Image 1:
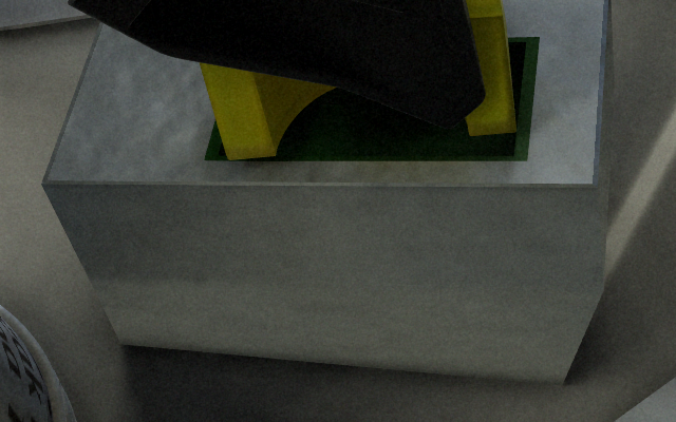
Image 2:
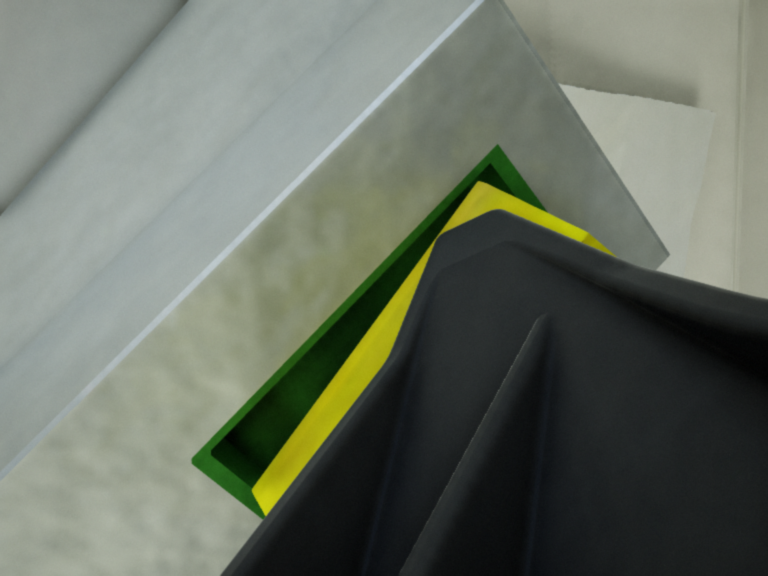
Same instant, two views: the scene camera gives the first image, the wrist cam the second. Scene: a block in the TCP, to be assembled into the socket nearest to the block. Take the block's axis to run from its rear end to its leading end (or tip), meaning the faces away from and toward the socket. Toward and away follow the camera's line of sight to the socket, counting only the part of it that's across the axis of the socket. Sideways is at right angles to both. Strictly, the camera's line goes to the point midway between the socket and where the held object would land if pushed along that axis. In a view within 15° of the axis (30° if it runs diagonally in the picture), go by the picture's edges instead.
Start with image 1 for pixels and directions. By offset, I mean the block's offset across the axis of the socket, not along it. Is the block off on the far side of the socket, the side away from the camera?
No
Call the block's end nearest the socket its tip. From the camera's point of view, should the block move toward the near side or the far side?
Toward the far side.
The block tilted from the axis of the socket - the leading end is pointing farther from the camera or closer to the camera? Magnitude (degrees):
1 degree closer
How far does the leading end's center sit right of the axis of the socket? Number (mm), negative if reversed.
-0.5
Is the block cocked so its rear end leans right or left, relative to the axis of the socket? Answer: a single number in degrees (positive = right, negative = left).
1
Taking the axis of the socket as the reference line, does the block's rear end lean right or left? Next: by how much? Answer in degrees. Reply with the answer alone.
1 degree right
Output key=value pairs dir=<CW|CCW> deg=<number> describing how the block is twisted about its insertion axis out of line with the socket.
dir=CCW deg=9
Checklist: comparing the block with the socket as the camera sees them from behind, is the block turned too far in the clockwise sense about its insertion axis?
No
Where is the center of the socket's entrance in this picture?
(373, 98)
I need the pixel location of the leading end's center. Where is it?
(370, 97)
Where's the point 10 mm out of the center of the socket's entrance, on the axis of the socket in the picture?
(366, 66)
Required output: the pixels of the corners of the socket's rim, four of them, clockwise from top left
(247, 46), (526, 41), (514, 156), (217, 155)
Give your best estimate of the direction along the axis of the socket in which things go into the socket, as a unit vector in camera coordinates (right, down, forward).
[0.17, 0.63, 0.76]
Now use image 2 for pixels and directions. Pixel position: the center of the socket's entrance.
(412, 367)
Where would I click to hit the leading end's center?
(425, 380)
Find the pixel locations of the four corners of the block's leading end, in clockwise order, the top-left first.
(476, 180), (587, 282), (380, 563), (246, 489)
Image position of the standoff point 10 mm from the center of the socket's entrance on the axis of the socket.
(439, 391)
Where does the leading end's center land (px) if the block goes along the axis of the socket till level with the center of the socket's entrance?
(419, 374)
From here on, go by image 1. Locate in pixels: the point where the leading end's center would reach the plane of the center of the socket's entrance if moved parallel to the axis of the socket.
(372, 105)
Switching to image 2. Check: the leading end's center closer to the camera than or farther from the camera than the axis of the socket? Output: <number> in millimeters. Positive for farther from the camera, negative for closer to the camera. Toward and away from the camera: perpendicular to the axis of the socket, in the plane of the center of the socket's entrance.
2.0
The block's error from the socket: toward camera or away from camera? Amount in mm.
Away from camera, 2.0 mm.
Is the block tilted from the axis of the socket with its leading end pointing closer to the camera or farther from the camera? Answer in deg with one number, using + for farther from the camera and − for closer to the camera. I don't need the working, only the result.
1
